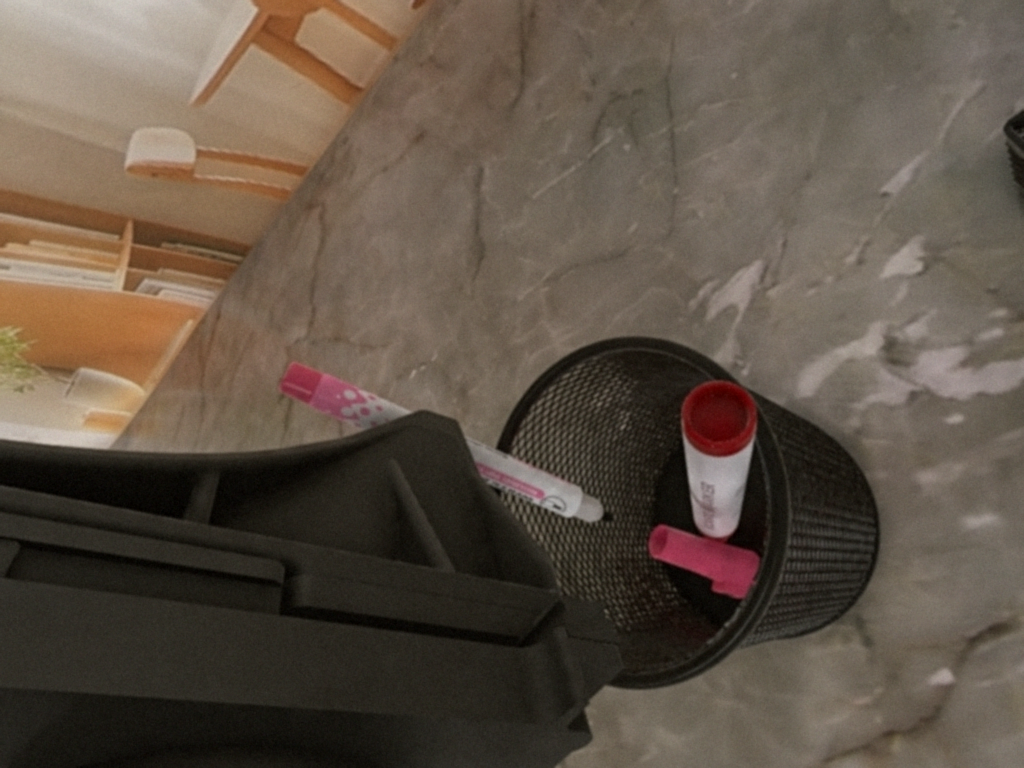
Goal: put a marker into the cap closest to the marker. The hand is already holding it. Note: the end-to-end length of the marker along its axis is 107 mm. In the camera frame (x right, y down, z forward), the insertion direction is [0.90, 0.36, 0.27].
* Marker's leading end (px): (613, 519)
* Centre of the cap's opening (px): (658, 540)
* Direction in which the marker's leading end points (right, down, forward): [0.86, 0.42, 0.28]
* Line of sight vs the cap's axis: 57 degrees
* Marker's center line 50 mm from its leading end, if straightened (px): (468, 469)
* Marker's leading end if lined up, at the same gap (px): (611, 524)
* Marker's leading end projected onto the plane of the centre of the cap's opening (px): (659, 536)
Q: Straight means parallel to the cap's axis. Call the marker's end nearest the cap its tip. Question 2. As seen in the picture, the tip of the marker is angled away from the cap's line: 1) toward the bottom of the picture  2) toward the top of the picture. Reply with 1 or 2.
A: 1
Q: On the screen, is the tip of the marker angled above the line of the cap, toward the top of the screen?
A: No
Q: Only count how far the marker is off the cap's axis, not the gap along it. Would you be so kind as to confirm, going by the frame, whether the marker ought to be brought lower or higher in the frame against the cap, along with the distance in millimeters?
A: Lower, 1.6 mm
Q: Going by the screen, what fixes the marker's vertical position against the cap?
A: Bring it lower
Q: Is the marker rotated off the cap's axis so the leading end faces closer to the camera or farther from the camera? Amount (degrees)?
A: Farther, 1 degree
